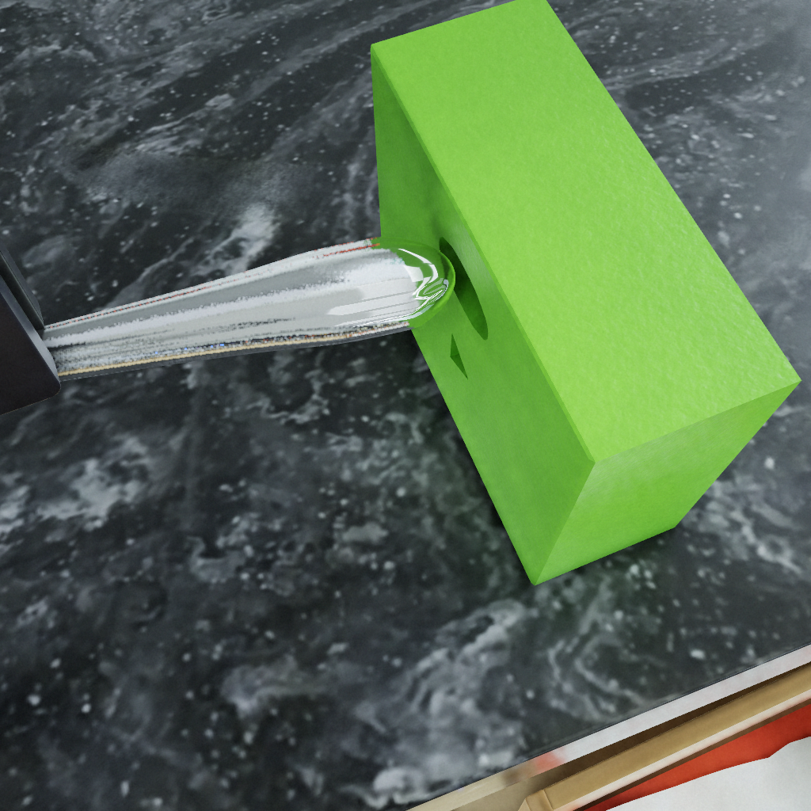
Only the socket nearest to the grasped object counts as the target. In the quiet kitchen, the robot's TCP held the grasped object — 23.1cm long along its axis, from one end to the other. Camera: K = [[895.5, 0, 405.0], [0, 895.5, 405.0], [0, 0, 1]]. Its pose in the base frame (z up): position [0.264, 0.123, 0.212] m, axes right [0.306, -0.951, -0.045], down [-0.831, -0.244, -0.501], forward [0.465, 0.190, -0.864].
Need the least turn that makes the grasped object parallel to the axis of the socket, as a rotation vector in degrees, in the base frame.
[-8, -7, -1]

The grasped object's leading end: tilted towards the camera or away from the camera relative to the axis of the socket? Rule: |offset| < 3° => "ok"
Away

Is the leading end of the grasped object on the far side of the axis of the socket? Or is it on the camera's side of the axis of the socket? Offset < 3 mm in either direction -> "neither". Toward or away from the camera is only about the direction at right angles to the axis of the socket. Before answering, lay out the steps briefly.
Leading end at (452,269), socket at (462,287)
Gap along the axis ≈ 0.5 mm
Pushed straight in, it lands at (454,269)
Its miss has a component of 1.9 px away from the camera
Scale that way ≈ 1.26 px/mm
Offset = 1.9 / 1.26 = 1.5 mm
So: neither

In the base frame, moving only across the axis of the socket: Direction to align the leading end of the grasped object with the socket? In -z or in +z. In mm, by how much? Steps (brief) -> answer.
Move down in the image ≈ 4.1 mm, along [-0.62, -0.52, -0.58]
Move away from the camera ≈ -1.5 mm, along [0.45, 0.37, -0.81]
z: 4.1 × -0.58 + -1.5 × -0.81 = -1.2 mm
So: -z, 1.2 mm

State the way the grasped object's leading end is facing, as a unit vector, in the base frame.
[0.64, -0.75, -0.19]

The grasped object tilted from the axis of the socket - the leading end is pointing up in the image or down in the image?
Down

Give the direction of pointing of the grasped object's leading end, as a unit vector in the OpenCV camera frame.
[0.91, -0.25, 0.31]

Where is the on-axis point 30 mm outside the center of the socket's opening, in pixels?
(323,337)

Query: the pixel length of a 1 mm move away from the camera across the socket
1.3

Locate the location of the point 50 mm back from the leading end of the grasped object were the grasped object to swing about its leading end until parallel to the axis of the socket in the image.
(216,352)

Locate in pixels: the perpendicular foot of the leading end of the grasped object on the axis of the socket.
(460,288)
